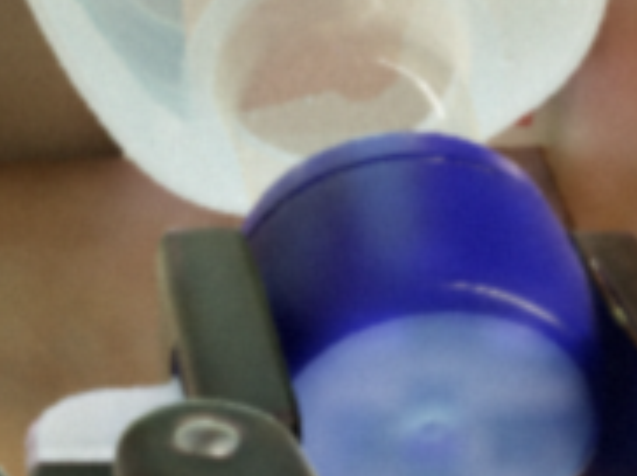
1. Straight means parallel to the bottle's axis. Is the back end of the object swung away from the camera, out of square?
Yes
